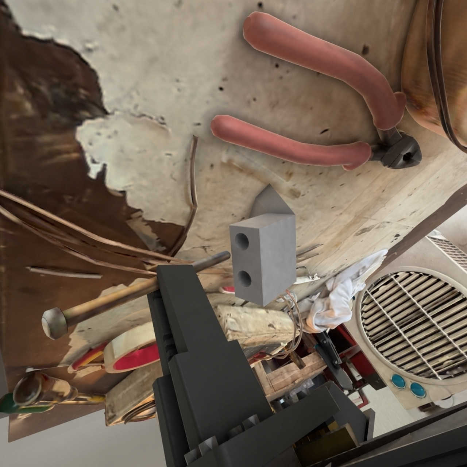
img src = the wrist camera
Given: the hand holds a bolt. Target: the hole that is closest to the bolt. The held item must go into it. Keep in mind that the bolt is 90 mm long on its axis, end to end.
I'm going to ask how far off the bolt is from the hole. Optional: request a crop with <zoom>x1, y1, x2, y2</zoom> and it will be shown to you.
<zoom>170, 200, 270, 300</zoom>
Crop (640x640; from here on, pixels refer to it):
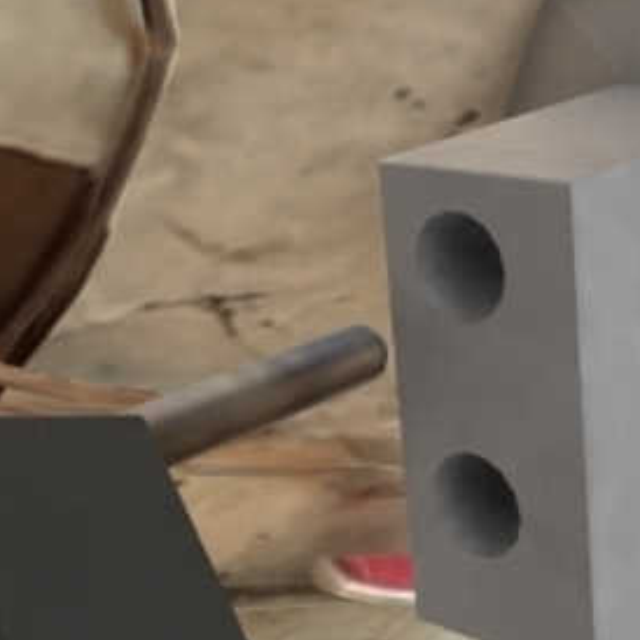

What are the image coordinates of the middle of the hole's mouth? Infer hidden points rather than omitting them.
(458,267)

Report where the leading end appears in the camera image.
(370,350)

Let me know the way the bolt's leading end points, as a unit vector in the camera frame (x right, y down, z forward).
[0.59, -0.17, 0.79]

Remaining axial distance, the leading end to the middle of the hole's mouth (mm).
8 mm

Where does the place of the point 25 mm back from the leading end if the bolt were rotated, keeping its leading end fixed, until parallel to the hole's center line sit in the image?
(160,443)

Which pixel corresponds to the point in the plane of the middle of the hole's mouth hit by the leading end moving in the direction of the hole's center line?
(423,327)

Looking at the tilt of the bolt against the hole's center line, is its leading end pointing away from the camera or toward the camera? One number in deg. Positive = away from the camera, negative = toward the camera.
6.4

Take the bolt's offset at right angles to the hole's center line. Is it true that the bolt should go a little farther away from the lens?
No

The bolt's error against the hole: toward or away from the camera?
Away

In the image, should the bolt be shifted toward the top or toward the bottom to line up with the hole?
Toward the top
